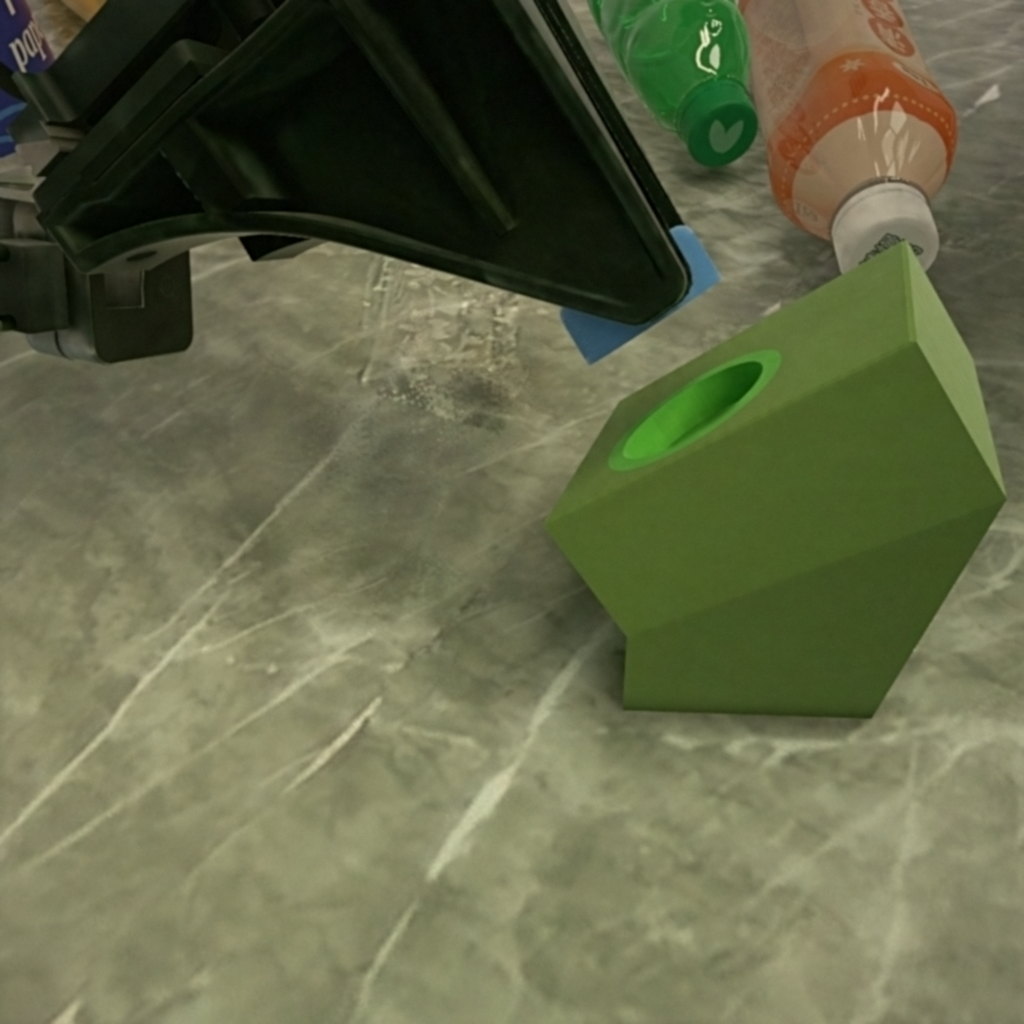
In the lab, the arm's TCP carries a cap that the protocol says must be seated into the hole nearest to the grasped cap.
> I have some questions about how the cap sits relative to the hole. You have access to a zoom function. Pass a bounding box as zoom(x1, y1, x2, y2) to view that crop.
zoom(510, 170, 850, 510)
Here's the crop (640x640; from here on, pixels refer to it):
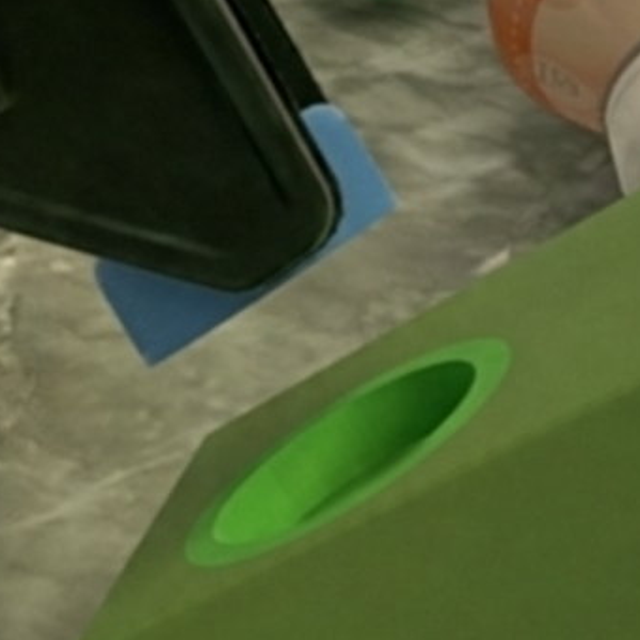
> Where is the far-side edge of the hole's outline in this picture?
(321, 420)
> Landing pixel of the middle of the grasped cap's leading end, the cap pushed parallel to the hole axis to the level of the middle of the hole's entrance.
(358, 420)
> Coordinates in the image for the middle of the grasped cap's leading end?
(270, 288)
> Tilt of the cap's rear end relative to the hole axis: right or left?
Right
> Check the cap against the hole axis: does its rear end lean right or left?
Right
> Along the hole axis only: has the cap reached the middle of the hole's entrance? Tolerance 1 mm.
No
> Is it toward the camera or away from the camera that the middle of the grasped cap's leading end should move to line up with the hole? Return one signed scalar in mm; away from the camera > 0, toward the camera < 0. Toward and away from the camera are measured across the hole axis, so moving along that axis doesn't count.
-6.8
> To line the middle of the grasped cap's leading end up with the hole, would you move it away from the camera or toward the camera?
Toward
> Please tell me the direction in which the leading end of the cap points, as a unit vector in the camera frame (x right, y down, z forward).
[0.55, 0.83, 0.12]
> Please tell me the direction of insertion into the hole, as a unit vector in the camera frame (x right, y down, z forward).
[0.59, 0.77, 0.24]
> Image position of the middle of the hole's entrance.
(339, 450)
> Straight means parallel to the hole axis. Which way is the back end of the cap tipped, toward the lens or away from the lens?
Away from the lens
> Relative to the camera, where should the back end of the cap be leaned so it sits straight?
Toward the camera
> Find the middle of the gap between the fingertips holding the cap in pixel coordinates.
(237, 282)
